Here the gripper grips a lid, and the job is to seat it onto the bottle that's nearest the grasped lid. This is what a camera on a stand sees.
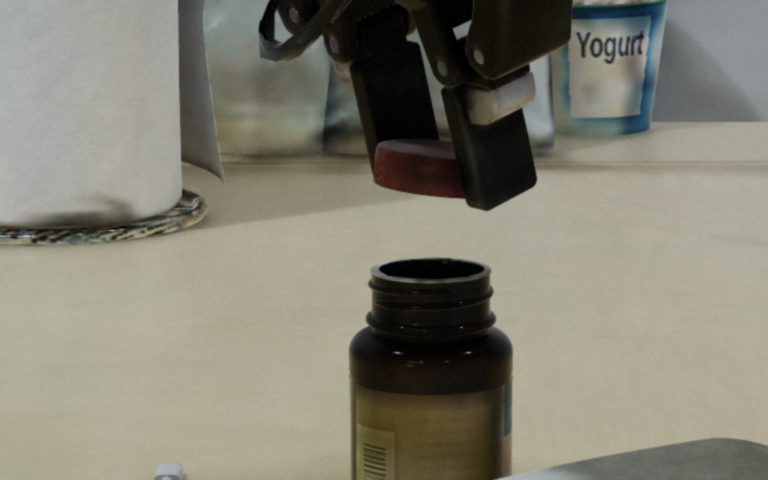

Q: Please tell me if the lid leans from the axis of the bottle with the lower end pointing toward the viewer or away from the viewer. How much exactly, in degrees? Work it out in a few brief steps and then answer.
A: Lower end at (443, 186)
10 mm back along its center line: (446, 152)
If it were straight, that would be at (443, 152)
The difference has a component of 0.1 px away from the viewer
At about 0.54 px/mm, that's 0.1 / 0.54 = 0.2 mm
Its tail end leans asin(0.2 / 10) = 1° that way, so its lower end points toward the viewer
Answer: Toward, 1 deg
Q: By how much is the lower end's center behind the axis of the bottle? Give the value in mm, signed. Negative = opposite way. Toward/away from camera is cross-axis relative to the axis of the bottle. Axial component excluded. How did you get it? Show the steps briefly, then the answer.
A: Lower end at (443, 186), bottle at (430, 268)
Gap along the axis ≈ 23.0 mm
Pushed straight on, it lands at (443, 264)
Its miss has a component of 3.8 px away from the viewer
Scale that way ≈ 0.67 px/mm
Offset = 3.8 / 0.67 = 5.7 mm
Answer: +5.7
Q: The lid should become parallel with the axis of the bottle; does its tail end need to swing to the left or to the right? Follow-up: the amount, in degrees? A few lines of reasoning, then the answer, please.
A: Lower end at (443, 186)
10 mm back along its center line: (446, 152)
If it were straight, that would be at (443, 152)
The difference has a component of 3.0 px to the right
At about 3.47 px/mm, that's 3.0 / 3.47 = 0.9 mm
Its tail end leans asin(0.9 / 10) = 5° that way, so its lower end points to the left
Answer: Left, 5 deg
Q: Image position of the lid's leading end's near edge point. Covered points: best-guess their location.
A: (444, 197)
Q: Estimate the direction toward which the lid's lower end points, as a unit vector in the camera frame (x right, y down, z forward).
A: [-0.08, 0.98, 0.16]
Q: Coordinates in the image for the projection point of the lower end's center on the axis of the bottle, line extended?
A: (430, 190)
